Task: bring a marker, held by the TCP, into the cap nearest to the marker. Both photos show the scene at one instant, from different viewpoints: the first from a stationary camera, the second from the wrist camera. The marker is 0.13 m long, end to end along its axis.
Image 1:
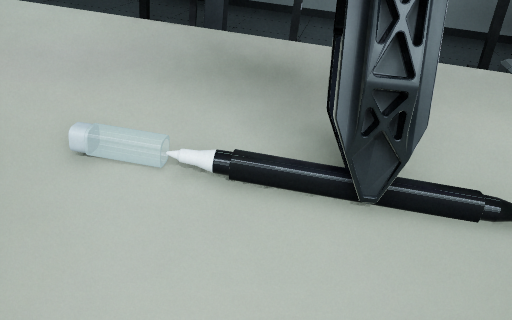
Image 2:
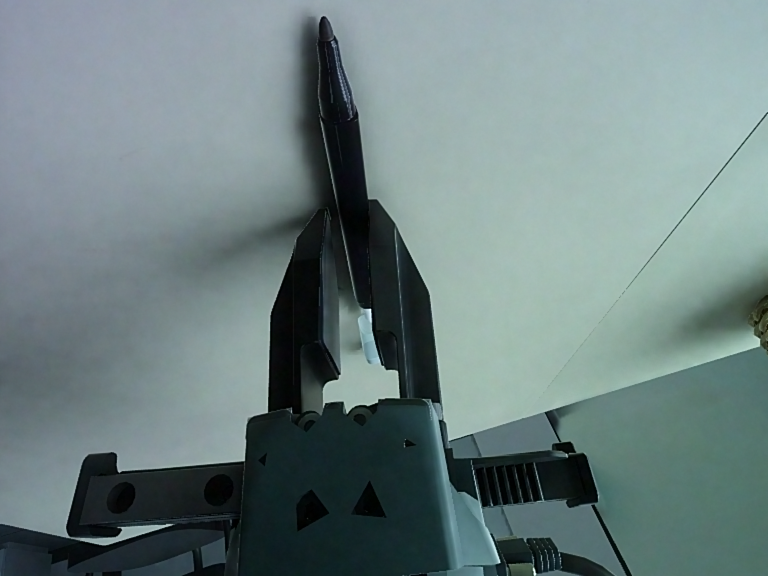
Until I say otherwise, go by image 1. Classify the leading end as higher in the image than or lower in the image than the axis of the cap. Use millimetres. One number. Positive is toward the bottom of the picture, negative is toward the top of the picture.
0.4

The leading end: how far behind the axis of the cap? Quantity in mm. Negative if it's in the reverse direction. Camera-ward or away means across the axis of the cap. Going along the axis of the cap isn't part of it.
-0.1

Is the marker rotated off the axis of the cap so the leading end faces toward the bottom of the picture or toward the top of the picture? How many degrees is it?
0.2 degrees up

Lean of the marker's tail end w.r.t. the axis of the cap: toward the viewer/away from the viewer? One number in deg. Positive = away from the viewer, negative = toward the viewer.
1.0

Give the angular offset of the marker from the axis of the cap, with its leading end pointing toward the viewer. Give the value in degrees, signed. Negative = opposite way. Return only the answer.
1.0
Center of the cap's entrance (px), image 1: (164, 151)
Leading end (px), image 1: (165, 152)
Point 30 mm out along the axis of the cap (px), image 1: (249, 165)
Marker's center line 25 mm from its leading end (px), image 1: (236, 164)
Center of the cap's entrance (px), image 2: (370, 323)
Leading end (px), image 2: (370, 321)
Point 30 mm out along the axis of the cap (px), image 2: (365, 285)
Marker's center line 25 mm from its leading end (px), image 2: (366, 290)
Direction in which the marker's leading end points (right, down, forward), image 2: [0.05, 0.56, 0.83]
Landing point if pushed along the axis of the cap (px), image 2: (370, 322)
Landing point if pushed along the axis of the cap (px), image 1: (164, 152)

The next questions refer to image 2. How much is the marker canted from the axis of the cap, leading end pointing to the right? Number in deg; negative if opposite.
0.9

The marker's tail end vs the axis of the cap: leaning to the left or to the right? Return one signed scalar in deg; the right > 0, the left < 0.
-0.9
